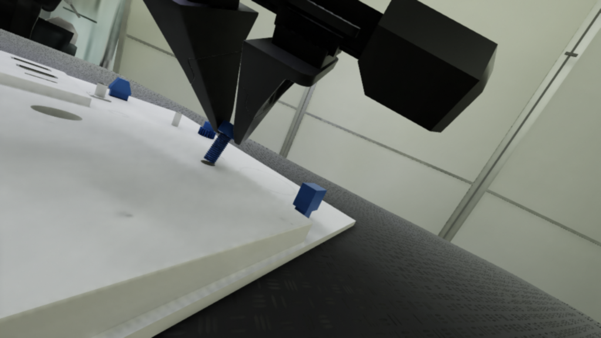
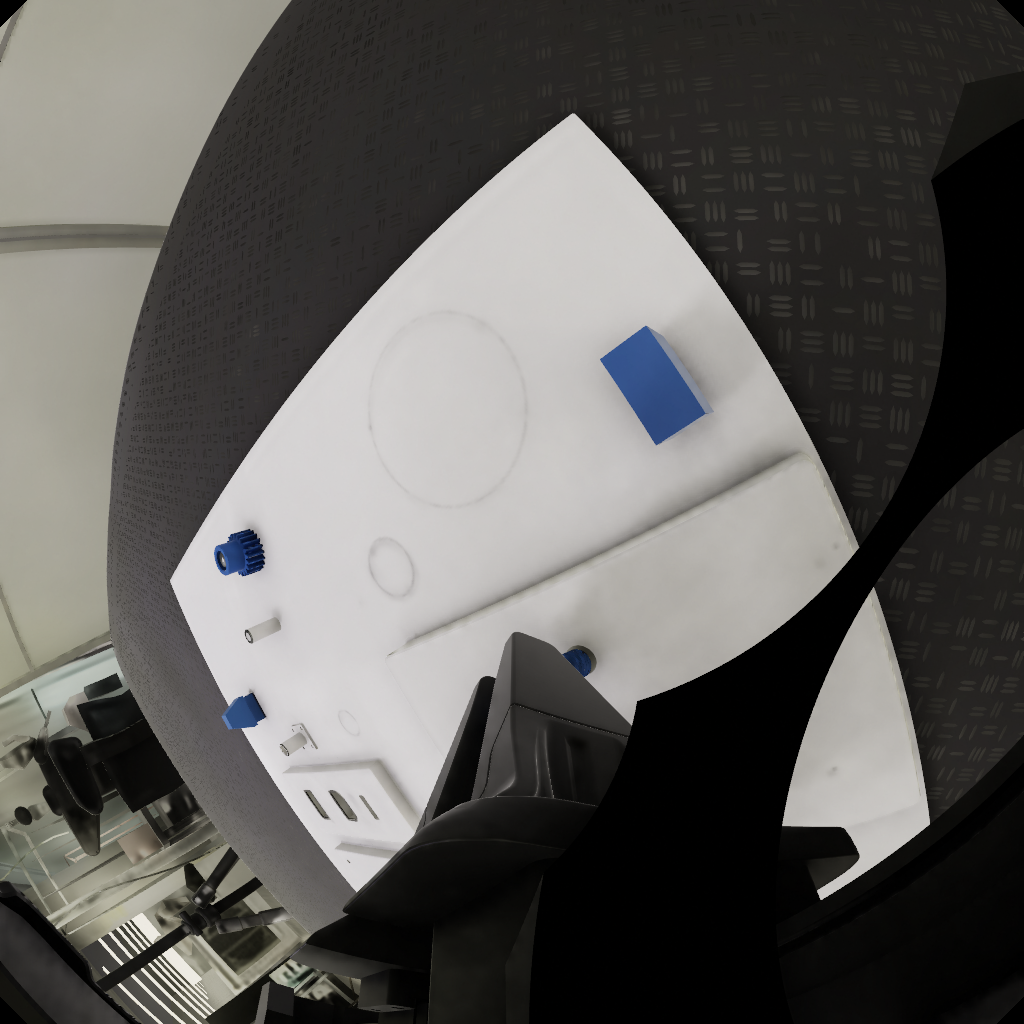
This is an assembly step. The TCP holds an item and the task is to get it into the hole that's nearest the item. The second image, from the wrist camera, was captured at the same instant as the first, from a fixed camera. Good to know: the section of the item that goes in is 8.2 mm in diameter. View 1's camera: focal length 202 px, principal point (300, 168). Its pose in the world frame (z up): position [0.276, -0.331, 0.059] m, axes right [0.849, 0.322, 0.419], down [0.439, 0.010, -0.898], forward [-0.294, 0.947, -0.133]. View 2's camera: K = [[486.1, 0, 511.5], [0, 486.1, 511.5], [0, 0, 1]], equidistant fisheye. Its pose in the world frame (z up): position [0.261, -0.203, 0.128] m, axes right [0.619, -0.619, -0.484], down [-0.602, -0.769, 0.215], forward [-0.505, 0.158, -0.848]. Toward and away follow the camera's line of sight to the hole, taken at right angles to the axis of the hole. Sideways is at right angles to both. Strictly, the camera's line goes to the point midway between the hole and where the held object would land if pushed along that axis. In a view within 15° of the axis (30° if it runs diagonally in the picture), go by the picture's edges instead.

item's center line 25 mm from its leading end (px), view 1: (230, 129)
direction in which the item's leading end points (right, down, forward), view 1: [-0.52, 0.85, -0.11]
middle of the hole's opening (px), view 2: (580, 660)

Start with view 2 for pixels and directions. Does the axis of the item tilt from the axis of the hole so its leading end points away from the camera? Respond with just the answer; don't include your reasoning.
yes
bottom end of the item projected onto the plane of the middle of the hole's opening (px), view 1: (208, 162)
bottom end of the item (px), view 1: (209, 160)
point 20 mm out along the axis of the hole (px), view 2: (549, 698)
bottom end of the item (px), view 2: (578, 663)
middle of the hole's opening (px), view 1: (208, 162)
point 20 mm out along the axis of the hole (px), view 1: (219, 134)
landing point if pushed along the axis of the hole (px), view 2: (580, 660)
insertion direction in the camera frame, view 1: [-0.42, 0.90, 0.13]

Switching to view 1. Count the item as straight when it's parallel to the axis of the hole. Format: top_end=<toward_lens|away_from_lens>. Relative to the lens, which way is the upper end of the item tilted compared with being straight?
top_end=away_from_lens

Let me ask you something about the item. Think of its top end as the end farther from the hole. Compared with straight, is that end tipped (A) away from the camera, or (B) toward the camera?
A
